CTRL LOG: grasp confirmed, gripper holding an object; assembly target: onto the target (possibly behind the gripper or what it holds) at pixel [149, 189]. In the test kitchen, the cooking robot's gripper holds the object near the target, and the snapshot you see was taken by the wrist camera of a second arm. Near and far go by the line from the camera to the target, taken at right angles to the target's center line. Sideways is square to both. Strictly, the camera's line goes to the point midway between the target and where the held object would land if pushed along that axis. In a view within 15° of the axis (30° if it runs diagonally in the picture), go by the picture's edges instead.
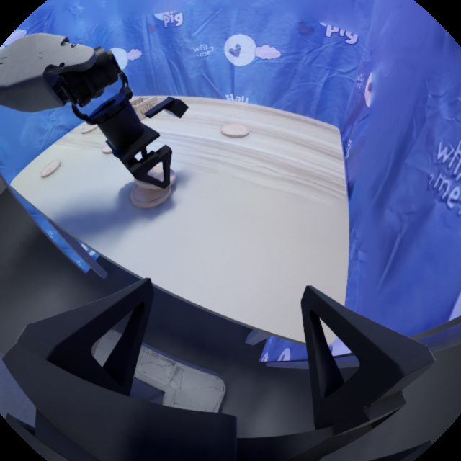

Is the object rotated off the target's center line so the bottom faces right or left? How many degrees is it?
14° left
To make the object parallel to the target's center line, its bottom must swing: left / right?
Right
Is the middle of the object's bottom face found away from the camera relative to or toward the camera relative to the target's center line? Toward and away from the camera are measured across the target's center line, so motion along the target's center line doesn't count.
Away
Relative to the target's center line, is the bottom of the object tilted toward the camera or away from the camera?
Toward
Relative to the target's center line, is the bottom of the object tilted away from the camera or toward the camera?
Toward
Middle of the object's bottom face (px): (154, 178)
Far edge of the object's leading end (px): (151, 169)
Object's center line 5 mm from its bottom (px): (154, 176)
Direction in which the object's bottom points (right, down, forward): [-0.21, 0.72, 0.66]
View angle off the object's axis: 61°
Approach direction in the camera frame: [-0.04, 0.60, 0.80]
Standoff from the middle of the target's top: 11.7 mm
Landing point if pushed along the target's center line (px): (156, 183)
